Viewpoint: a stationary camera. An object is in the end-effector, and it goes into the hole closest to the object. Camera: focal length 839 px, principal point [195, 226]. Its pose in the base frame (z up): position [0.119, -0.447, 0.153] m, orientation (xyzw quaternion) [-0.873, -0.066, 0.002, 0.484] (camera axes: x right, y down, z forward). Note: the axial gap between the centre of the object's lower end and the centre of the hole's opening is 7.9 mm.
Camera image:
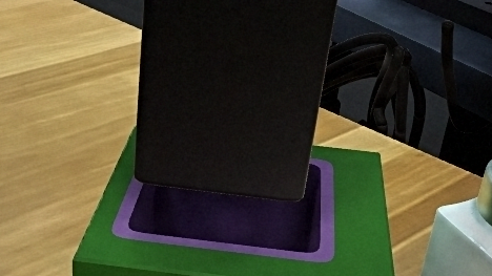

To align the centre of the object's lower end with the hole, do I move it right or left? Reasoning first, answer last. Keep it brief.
Leading end at [222, 161], hole at [231, 195]
Gap along the axis ≈ 7.9 mm
Pushed straight in, it lands at [220, 192]
Its miss has a component of 11.1 px left
Scale that way ≈ 4.41 px/mm
Offset = 11.1 / 4.41 = 2.5 mm
So: right

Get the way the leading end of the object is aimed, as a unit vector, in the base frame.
[-0.02, -0.05, -1.00]

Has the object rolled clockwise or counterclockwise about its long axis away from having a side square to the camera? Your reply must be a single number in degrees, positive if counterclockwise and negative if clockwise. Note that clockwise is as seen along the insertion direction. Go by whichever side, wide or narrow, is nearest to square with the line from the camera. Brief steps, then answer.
Across its leading end, its midline runs from [143, 151] to [302, 171]
Square to the camera, that would run from [143, 152] to [302, 170]
So it's rolled about 1° clockwise
So: -1

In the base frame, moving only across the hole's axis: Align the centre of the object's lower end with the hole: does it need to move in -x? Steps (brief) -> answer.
Move right ≈ 2.5 mm, along [1.00, 0.04, 0.00]
Move away from the camera ≈ -0.9 mm, along [-0.04, 1.00, 0.00]
x: 2.5 × 1.0 + -0.9 × -0.04 = 2.5 mm
So: no

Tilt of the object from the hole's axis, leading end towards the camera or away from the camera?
towards

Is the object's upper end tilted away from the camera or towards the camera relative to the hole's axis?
away

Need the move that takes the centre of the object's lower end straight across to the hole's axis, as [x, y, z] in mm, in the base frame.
[2.6, -0.8, 0.0]
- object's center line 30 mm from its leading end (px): [238, 29]
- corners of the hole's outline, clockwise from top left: [157, 146], [321, 164], [320, 254], [125, 230]
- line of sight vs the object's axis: 65°
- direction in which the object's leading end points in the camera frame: [-0.09, 0.86, 0.49]
